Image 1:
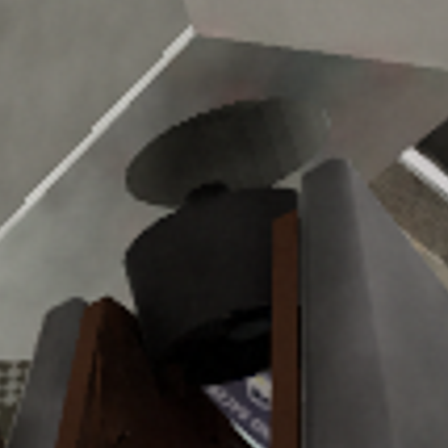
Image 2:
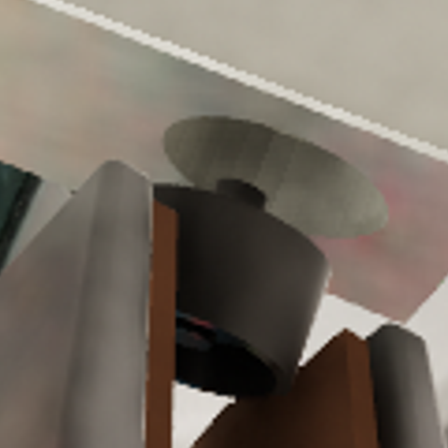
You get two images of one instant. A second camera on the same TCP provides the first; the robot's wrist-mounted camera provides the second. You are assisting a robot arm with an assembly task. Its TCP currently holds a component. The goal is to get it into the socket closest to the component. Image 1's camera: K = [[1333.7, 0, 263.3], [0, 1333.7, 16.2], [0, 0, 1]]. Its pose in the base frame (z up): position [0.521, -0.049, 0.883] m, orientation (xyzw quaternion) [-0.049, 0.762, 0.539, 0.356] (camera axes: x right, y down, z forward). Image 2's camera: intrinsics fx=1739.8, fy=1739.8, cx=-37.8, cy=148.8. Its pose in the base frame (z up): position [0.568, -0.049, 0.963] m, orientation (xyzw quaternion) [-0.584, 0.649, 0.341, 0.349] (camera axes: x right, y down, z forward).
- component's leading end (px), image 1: [207, 194]
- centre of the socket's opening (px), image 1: [229, 155]
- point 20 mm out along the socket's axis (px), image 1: [303, 386]
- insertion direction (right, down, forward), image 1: [-0.29, -0.81, 0.51]
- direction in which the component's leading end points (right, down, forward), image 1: [-0.29, -0.80, 0.53]
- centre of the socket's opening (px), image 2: [273, 179]
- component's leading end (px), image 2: [241, 191]
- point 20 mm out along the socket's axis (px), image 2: [177, 421]
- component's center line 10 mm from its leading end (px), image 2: [195, 313]
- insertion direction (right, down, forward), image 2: [0.40, -0.85, 0.34]
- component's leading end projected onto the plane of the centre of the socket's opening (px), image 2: [254, 160]
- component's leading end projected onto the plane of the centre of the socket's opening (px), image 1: [198, 166]
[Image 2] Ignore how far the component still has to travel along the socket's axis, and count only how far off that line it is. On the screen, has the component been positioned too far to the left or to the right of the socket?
It has been positioned too far to the left.
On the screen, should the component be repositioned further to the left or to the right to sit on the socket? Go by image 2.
It should be repositioned further to the right.
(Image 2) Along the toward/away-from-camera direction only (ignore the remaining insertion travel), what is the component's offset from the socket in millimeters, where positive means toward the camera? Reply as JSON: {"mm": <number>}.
{"mm": 2}
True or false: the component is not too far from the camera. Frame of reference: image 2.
True
